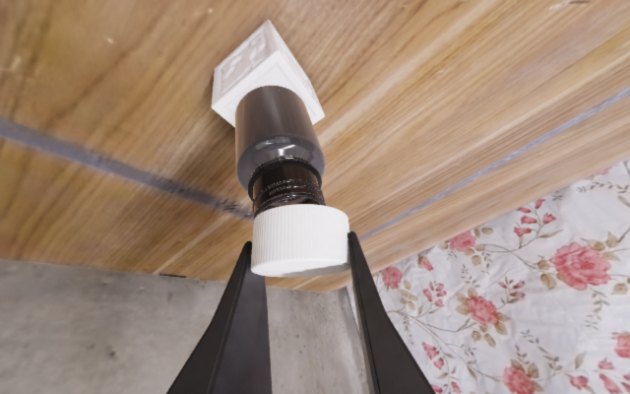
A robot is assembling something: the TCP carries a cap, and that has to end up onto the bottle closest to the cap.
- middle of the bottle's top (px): [291, 218]
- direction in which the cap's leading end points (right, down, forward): [-0.05, -0.90, 0.44]

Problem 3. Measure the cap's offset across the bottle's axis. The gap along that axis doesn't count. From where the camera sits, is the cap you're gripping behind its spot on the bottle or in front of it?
In front

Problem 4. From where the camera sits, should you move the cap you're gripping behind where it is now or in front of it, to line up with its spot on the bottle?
Behind
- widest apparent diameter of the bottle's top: 74 px
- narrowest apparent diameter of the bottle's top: 40 px

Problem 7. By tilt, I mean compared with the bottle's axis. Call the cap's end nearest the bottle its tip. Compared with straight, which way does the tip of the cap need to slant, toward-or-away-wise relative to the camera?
Away from the camera

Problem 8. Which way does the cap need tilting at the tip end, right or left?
Left

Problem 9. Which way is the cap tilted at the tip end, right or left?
Right
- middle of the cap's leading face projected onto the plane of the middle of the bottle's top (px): [297, 206]
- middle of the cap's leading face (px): [301, 222]
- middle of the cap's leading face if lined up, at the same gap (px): [294, 234]
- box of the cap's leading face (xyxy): [253, 203, 348, 236]
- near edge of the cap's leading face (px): [296, 203]
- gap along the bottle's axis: 8.5 mm
